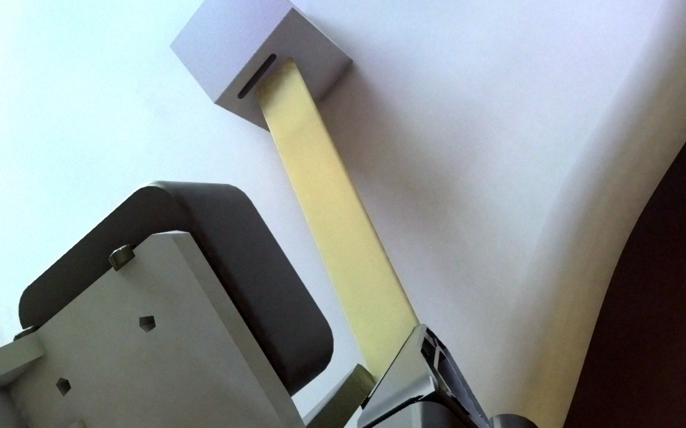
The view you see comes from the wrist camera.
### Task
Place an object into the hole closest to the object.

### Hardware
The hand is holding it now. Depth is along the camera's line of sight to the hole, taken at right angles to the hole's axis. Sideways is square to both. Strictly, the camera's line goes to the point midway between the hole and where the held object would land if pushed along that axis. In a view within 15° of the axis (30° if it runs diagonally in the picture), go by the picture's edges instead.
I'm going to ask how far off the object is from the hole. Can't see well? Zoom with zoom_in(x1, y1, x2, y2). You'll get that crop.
zoom_in(190, 0, 450, 260)
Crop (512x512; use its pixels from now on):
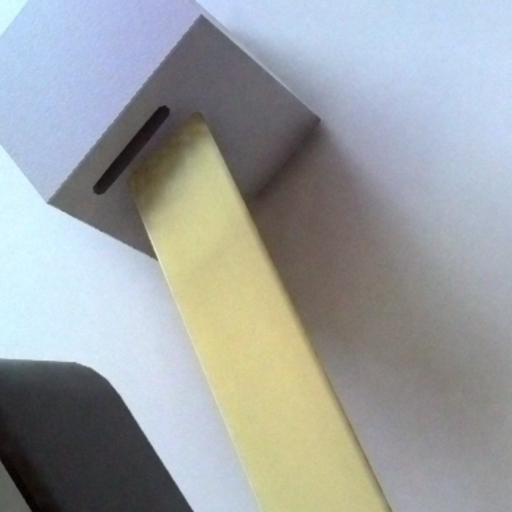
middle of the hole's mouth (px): (131, 150)
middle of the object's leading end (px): (163, 148)
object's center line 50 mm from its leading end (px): (230, 299)
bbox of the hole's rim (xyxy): [93, 105, 169, 195]
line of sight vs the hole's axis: 45.9°
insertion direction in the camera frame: [-0.56, -0.67, 0.48]
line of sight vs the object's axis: 44.9°
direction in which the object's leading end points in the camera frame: [-0.36, -0.79, 0.50]
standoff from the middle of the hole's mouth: 5 mm
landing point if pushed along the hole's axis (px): (153, 137)
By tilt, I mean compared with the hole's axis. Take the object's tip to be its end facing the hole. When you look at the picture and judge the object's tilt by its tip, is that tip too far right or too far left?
The tip is too far right.
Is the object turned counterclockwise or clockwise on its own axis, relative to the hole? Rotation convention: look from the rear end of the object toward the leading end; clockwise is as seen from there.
counterclockwise
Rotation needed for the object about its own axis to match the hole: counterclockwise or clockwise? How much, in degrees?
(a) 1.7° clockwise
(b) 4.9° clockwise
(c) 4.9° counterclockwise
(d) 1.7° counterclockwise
b
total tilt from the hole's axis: 13.6°
